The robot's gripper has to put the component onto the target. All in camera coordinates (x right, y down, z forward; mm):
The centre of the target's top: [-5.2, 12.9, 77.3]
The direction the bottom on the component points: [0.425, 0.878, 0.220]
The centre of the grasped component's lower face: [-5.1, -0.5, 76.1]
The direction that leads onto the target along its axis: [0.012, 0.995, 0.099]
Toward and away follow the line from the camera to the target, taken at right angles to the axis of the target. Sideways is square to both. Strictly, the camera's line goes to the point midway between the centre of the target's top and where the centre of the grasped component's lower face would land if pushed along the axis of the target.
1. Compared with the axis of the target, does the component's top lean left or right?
left

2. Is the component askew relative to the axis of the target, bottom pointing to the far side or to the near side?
far side

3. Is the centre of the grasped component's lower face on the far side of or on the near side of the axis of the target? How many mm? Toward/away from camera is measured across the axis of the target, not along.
0 mm
